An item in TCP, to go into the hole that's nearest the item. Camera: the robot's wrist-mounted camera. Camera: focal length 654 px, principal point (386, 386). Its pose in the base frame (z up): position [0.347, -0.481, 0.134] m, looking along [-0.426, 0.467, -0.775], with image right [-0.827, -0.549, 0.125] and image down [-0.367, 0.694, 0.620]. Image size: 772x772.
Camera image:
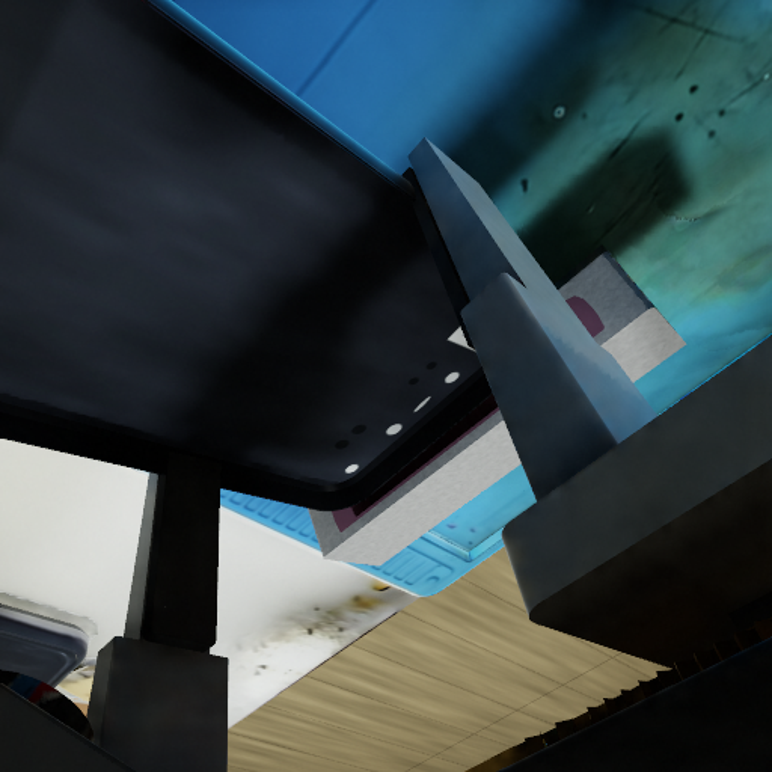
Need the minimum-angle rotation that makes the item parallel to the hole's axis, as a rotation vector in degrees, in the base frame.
[0, -5, -3]
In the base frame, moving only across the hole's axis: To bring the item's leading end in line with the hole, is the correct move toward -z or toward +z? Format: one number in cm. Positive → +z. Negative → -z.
-1.0
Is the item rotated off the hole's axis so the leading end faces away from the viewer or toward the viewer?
toward
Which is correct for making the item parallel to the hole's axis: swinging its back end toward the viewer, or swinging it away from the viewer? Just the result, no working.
toward
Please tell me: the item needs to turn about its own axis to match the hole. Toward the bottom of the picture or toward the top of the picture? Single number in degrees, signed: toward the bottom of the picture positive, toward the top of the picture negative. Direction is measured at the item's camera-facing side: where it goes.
-1
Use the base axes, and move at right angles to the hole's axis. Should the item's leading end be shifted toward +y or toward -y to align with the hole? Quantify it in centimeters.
+y, 0.7 cm
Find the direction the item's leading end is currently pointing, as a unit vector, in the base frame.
[-0.96, 0.14, -0.24]
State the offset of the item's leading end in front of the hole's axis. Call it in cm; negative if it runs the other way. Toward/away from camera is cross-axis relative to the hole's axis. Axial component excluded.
1.3
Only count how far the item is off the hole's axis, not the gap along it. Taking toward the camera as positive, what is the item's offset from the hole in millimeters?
13 mm
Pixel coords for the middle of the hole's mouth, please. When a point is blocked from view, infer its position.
(449, 421)
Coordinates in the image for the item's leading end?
(446, 418)
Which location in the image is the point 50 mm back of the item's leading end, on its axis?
(274, 345)
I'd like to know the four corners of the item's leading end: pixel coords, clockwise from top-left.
(350, 483), (548, 313), (564, 337), (357, 508)
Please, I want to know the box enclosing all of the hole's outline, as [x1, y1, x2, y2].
[342, 311, 580, 518]
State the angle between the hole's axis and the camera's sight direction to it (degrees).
37 deg
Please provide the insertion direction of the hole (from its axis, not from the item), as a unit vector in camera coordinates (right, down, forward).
[0.62, 0.28, 0.73]
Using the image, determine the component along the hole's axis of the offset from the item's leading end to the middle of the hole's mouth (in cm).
1.9 cm
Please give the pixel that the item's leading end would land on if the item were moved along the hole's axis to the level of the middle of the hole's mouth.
(487, 436)
